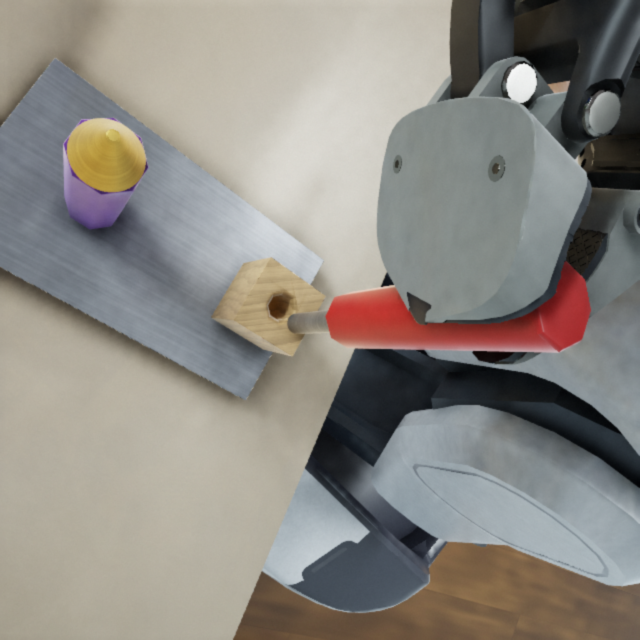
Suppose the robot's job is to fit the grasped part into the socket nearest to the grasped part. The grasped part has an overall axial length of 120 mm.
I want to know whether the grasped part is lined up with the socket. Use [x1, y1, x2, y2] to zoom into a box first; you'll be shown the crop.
[250, 270, 350, 370]
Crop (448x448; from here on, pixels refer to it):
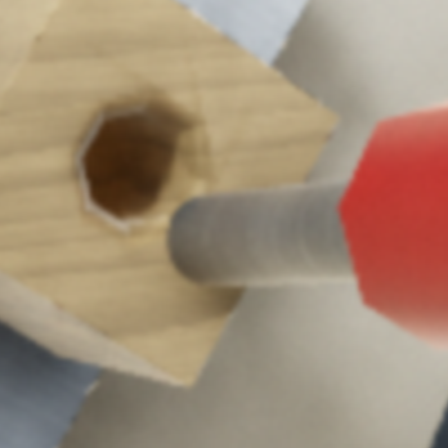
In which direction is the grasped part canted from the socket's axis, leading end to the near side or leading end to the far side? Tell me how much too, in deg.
near side, 2°
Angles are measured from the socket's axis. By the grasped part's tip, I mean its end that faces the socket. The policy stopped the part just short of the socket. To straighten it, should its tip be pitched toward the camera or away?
Its tip should be pitched away from the camera.
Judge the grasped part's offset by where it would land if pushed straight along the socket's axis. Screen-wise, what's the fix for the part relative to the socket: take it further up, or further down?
Take it further up on the screen.
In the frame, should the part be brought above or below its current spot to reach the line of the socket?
Above
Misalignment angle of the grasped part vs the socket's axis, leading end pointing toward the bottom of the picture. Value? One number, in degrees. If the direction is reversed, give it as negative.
4
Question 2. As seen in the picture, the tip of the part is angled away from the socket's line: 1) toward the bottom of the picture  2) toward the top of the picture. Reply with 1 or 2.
1
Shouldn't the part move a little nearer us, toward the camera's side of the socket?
Yes
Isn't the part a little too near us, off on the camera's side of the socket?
No
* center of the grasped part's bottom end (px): (204, 240)
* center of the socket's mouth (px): (144, 168)
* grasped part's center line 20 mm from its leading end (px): (311, 233)
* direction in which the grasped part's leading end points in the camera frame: [-0.50, 0.04, 0.87]
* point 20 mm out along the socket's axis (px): (238, 170)
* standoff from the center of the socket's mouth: 0.6 mm
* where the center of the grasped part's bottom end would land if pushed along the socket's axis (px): (202, 240)
